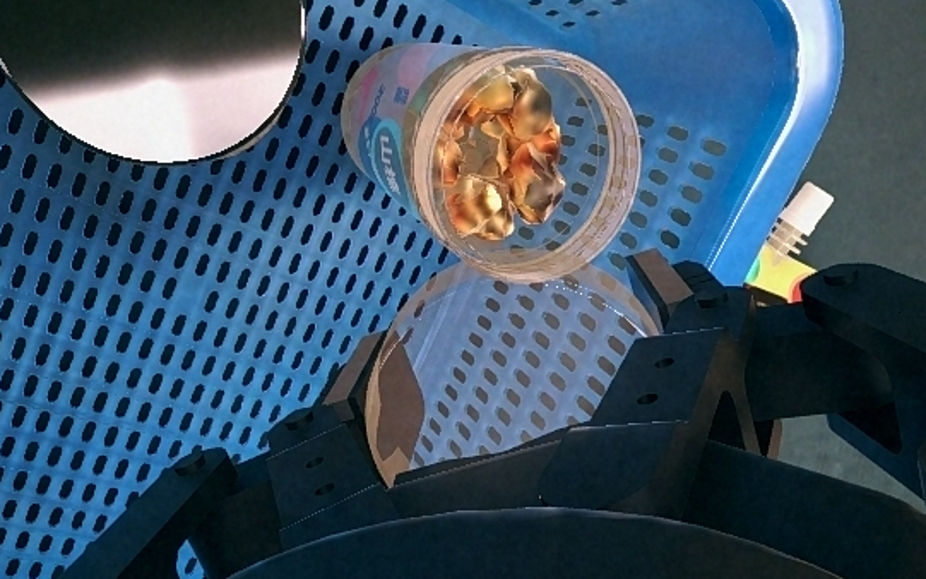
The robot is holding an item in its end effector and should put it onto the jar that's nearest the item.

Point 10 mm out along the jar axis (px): (557, 179)

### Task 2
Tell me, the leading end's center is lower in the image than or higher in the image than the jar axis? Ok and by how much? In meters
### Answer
Lower, 0.0314 m

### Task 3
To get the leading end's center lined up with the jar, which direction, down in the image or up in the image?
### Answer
Up
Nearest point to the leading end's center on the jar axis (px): (641, 214)
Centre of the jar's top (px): (539, 172)
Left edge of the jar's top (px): (426, 180)
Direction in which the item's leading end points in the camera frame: [0.03, -0.36, 0.93]

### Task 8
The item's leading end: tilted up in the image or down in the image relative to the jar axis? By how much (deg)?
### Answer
0 degrees
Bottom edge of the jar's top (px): (537, 284)

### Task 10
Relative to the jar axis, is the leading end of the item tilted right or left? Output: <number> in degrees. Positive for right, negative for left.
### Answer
22

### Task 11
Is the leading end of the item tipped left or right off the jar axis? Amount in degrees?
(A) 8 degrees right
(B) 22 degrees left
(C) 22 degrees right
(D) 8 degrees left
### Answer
C
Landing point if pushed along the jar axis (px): (448, 309)
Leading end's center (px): (522, 388)
